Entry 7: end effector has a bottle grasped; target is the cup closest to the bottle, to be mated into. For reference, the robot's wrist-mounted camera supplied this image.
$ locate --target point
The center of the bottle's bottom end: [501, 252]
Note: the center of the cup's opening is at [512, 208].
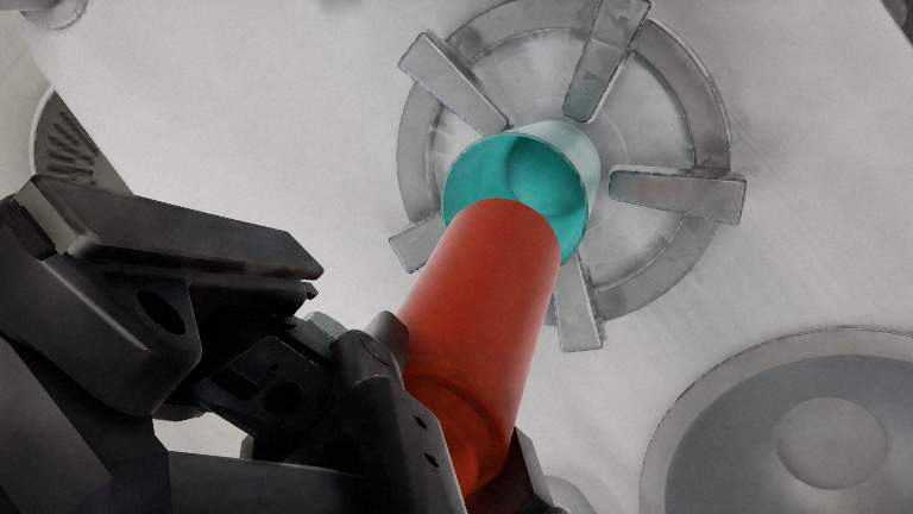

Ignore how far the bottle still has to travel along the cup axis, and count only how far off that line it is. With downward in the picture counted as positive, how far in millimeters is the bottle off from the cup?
+8 mm
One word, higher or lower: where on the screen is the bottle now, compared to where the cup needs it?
lower
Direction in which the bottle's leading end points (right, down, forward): [0.24, -0.45, 0.86]
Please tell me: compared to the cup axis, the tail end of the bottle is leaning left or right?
Right
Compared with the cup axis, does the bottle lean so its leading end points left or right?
Left
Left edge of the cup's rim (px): [442, 203]
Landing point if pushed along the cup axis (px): [518, 233]
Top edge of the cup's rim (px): [513, 135]
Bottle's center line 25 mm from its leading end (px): [483, 294]
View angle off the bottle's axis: 29°
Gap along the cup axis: 22 mm
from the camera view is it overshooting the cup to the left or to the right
to the right
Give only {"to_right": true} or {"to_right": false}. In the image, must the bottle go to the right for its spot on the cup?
{"to_right": false}
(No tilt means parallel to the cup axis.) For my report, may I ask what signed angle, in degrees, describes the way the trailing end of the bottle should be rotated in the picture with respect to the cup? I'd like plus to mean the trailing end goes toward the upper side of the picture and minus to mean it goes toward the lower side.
+10°
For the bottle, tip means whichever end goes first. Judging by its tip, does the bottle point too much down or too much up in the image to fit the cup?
up
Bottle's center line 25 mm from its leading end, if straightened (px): [478, 278]
